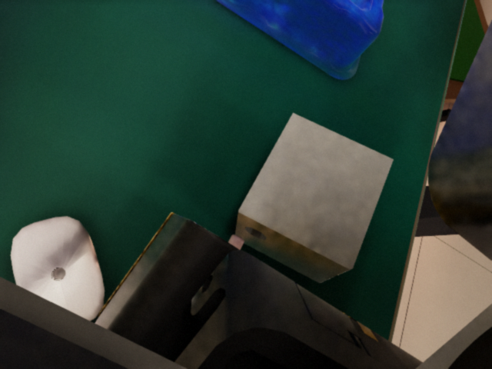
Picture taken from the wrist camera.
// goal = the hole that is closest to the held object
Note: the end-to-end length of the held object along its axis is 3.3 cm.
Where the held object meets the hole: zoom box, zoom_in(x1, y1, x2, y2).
zoom_in(180, 190, 280, 290)
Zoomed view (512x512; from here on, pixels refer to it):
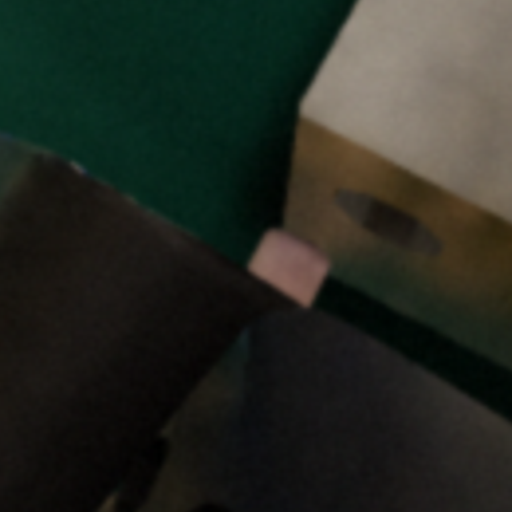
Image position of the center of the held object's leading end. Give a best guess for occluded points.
(299,245)
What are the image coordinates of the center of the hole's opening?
(387,222)
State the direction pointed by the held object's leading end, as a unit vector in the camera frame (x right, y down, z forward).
[0.43, -0.80, 0.42]
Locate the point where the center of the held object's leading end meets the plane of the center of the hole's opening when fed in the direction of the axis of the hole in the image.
(310,226)
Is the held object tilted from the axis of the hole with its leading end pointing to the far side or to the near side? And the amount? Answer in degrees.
3° to the far side
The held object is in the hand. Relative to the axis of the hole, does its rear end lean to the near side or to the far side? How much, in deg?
3° to the near side
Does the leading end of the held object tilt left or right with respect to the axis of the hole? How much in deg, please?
1° left
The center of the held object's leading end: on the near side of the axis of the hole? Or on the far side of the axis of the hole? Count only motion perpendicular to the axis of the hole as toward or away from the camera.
Far side
